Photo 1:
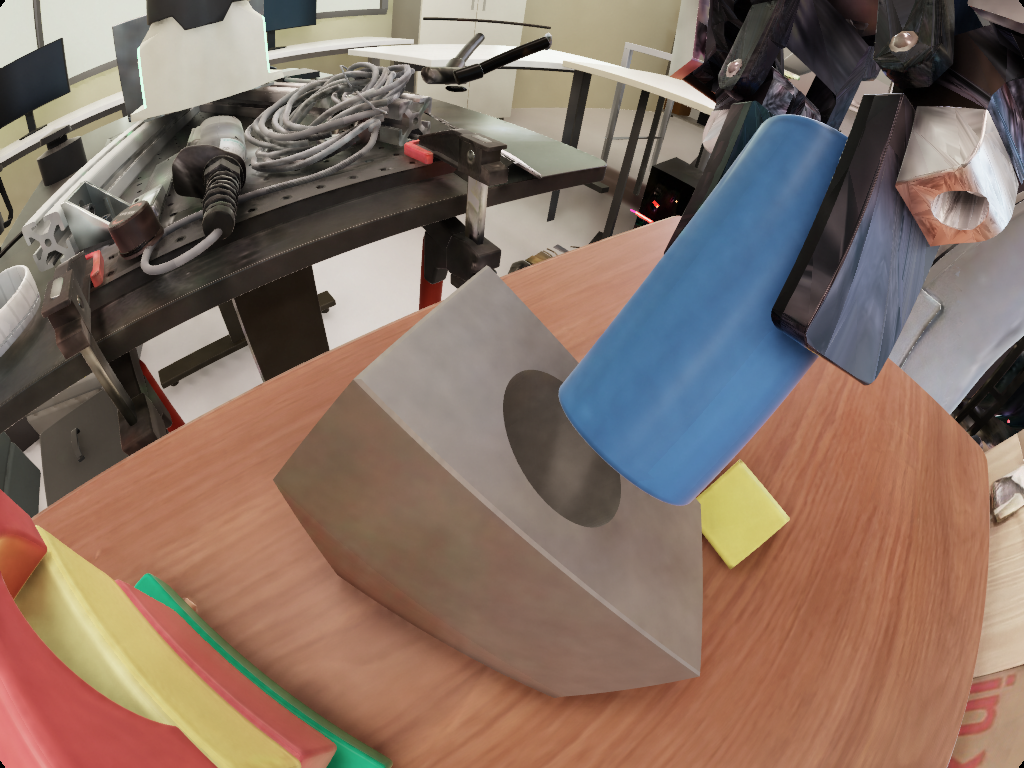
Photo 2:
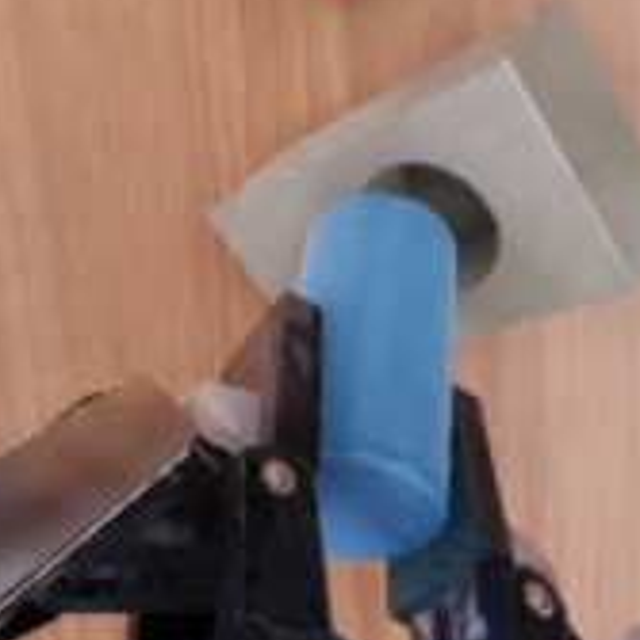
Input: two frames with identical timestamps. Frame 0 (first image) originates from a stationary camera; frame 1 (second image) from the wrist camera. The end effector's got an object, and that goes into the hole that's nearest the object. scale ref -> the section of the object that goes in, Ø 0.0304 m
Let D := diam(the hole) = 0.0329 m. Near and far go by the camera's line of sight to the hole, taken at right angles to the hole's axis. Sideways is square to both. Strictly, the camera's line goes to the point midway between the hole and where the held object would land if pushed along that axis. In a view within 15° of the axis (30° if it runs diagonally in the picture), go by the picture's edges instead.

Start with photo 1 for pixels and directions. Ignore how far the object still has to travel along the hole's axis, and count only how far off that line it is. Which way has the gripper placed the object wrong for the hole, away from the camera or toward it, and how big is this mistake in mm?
Toward the camera, 1 mm.
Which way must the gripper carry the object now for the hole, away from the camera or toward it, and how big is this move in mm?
Away from the camera, 1 mm.
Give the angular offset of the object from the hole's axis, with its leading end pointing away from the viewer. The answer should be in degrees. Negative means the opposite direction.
-9.0
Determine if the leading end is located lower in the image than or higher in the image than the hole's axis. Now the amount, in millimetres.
Lower, 5 mm
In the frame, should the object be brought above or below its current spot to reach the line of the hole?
Above
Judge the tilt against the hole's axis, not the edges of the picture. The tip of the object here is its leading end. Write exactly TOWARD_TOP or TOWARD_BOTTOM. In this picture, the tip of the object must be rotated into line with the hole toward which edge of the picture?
TOWARD_TOP
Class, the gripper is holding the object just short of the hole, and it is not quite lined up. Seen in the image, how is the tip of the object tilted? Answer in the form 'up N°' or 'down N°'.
down 18.7°
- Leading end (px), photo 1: (625, 444)
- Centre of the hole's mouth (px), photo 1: (568, 445)
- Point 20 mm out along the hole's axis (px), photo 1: (656, 392)
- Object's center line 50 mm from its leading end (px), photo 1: (803, 216)
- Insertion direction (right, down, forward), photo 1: [-0.68, 0.50, 0.54]
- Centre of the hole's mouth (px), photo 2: (424, 231)
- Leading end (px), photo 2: (381, 250)
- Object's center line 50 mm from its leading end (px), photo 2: (355, 455)
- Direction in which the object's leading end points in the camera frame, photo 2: [0.09, -0.67, 0.73]
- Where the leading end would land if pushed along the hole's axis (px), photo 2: (402, 224)
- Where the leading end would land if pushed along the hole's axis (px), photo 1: (578, 470)
